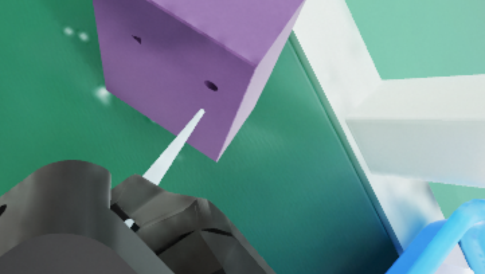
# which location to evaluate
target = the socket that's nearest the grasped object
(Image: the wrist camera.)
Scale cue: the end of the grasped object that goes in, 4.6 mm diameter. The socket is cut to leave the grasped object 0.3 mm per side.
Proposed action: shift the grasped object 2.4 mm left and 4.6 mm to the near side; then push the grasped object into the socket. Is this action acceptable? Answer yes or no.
No. That move goes the wrong way. Swing the grasped object's tail end 10 deg to the far side, pivoting on its leading end. Move the grasped object 2.4 mm left and 4.6 mm to the far side. Then push it straight in.
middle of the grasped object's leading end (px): [202, 110]
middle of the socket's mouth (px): [210, 85]
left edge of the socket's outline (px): [204, 80]
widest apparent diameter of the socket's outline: 16 px
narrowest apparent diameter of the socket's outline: 7 px
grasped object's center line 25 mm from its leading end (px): [157, 170]
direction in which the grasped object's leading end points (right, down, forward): [0.54, -0.72, 0.45]
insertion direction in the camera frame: [0.56, -0.78, 0.28]
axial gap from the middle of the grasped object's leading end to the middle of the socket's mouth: 10.3 mm
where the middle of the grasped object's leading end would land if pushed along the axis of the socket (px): [220, 85]
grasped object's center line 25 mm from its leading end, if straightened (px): [155, 175]
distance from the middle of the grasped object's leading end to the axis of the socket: 5.2 mm
